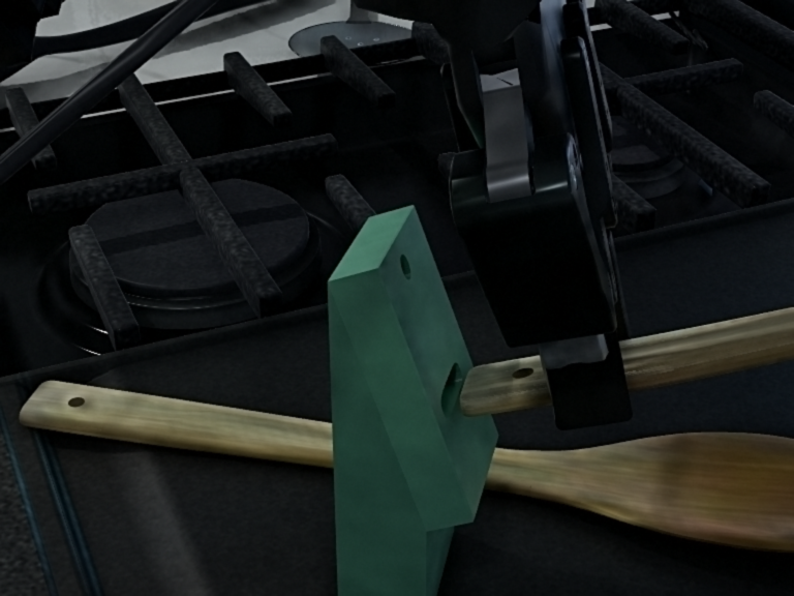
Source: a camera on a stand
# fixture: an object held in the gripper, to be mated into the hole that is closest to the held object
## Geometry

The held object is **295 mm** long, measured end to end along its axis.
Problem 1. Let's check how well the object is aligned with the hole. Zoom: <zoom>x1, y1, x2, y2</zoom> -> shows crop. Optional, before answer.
<zoom>350, 196, 750, 596</zoom>
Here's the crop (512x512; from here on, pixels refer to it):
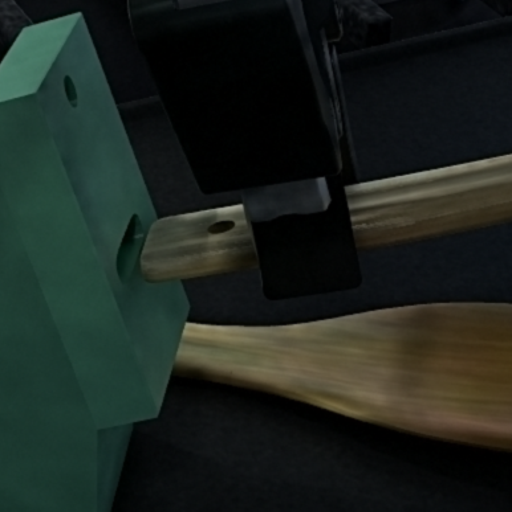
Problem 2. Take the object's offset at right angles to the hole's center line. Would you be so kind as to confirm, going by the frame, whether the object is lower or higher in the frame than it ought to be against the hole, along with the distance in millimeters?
Lower, 1.7 mm
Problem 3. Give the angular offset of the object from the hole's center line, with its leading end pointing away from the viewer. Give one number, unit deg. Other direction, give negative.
-1
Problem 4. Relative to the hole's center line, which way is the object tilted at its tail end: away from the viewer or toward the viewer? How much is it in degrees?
1 deg away
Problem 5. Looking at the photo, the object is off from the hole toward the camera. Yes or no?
No
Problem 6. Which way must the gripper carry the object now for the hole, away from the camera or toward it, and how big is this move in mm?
Toward the camera, 4.4 mm.
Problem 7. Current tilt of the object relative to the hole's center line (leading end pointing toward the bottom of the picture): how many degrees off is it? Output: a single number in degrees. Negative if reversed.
-1
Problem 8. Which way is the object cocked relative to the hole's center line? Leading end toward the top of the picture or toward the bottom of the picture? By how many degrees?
1 deg up
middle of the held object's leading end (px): (148, 251)
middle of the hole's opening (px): (129, 248)
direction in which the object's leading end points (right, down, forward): [-0.93, 0.23, 0.30]
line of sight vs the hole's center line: 73 deg
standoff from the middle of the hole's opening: 2.7 mm
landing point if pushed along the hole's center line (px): (137, 254)
